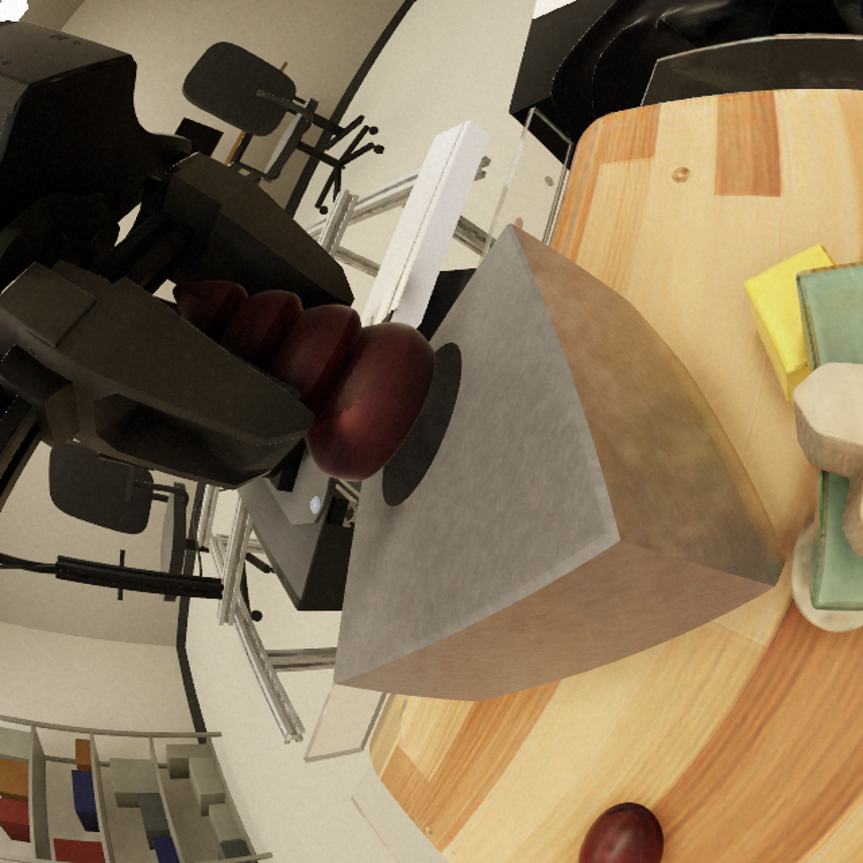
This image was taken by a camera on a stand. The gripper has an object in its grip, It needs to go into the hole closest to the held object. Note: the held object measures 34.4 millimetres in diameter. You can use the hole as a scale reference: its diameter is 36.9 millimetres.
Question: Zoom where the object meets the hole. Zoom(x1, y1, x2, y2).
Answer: zoom(80, 110, 600, 630)
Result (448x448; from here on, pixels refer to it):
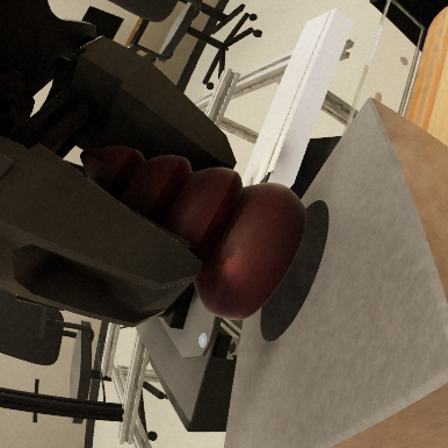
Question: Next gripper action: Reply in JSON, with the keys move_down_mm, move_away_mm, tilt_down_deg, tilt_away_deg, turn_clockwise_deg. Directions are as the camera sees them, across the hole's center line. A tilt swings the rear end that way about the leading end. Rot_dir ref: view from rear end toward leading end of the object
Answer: {"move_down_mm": -0.4, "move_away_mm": 0.3, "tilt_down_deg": 8, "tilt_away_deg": 5, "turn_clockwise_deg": 0}
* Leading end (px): [273, 263]
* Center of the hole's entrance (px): [290, 269]
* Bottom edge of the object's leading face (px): [243, 318]
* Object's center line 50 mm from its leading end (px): [90, 158]
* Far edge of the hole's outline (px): [274, 262]
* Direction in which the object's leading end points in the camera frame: [0.80, 0.46, 0.39]
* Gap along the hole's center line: 4.6 mm
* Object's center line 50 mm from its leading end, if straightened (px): [81, 188]
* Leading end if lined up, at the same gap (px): [273, 262]
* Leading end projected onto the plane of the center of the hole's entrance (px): [290, 270]
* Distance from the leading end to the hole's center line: 0.5 mm
